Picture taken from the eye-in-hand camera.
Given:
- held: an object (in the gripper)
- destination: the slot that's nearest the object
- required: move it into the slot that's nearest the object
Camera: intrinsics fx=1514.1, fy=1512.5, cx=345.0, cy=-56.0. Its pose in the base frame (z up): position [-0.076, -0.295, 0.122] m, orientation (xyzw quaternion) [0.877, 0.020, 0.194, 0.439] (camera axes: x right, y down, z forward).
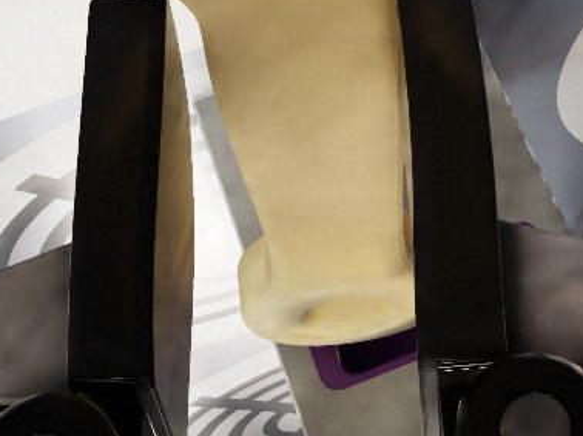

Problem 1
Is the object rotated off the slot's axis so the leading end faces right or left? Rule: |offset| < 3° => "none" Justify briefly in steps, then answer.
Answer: Leading end at (350,314)
50 mm back along its center line: (329,174)
If it were straight, that would be at (301,177)
The difference has a component of 27.2 px right
At about 8.4 px/mm, that's 27.2 / 8.4 = 3.2 mm
Its back end leans asin(3.2 / 50) = 4° that way, so its leading end points left
Answer: left
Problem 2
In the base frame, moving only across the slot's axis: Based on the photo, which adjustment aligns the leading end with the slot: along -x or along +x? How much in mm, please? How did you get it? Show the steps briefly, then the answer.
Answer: Move right ≈ 11.9 mm, along [0.94, 0.34, 0.08]
Move farther from the camera ≈ -1.1 mm, along [0.07, 0.03, -1.00]
x: 11.9 × 0.94 + -1.1 × 0.07 = 11.1 mm
Answer: 11.1 mm +x
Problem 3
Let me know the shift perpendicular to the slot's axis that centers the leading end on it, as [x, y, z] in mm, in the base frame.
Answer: [11.1, 4.0, 2.1]
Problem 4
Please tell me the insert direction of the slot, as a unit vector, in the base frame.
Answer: [0.34, -0.94, 0.00]
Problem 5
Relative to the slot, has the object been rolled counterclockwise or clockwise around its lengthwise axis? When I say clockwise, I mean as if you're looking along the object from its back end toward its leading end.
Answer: clockwise
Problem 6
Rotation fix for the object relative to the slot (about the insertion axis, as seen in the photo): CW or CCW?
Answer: CCW
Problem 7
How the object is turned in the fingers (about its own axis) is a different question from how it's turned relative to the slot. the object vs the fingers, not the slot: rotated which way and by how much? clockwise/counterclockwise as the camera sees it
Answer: counterclockwise, 4°
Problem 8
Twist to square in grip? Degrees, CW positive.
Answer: +4°
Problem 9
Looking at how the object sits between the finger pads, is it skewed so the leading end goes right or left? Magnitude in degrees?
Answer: 1° right
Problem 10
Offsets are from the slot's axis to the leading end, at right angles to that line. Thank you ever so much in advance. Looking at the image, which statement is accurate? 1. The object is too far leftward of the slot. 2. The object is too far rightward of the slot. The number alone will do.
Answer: 1
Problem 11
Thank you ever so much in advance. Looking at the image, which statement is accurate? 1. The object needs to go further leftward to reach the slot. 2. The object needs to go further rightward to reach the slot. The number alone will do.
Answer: 2
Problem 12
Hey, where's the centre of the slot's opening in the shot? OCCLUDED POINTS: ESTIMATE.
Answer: (431,303)
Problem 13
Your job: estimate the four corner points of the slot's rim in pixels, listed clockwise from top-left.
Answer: (319,305), (513,230), (544,300), (345,378)
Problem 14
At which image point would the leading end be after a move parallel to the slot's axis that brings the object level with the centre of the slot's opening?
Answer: (351,318)
